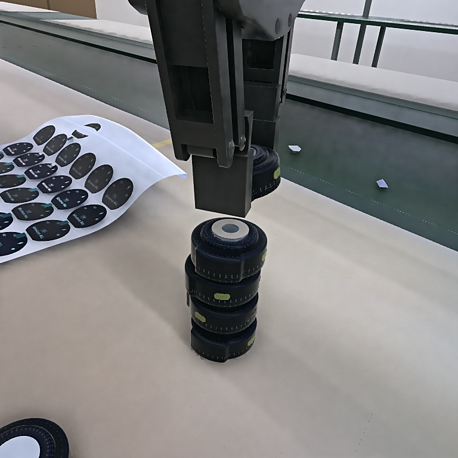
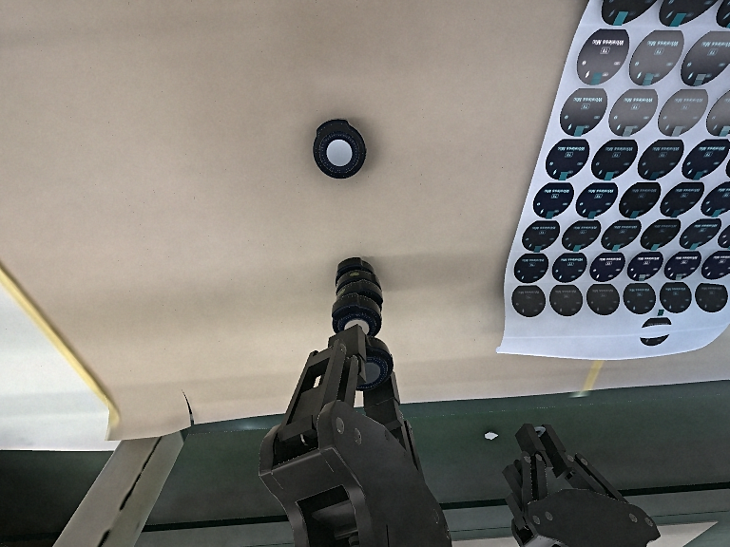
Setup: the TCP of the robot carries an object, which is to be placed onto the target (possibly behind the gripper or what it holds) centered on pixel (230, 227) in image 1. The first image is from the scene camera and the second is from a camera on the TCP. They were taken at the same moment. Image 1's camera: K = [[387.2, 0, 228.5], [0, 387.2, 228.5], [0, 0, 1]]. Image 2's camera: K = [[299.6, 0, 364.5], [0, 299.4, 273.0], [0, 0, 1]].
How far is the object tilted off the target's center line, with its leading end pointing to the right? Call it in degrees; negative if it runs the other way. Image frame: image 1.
+11

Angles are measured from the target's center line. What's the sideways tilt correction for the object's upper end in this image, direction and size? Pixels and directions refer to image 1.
Right, 11°

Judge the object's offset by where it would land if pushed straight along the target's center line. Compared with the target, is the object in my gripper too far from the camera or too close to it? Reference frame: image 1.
It's too far from the camera.

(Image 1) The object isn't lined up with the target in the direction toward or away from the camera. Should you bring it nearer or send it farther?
Nearer

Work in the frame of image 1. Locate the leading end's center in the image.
(240, 185)

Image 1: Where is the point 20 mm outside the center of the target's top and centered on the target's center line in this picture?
(233, 179)

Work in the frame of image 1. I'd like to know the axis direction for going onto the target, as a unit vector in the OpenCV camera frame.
[-0.06, 0.85, 0.52]

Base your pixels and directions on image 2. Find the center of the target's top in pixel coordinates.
(356, 329)

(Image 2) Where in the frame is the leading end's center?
(362, 356)

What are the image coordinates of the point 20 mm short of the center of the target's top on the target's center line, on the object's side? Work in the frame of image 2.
(357, 356)

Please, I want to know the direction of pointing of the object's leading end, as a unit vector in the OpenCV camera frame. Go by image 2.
[-0.17, -0.41, 0.90]

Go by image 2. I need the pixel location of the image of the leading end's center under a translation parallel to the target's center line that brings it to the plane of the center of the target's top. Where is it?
(361, 337)

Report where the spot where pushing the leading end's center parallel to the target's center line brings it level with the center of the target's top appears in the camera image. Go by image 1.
(237, 220)

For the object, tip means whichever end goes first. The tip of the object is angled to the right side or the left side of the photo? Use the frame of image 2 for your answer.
It is angled to the left side.

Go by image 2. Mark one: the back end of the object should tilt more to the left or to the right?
left
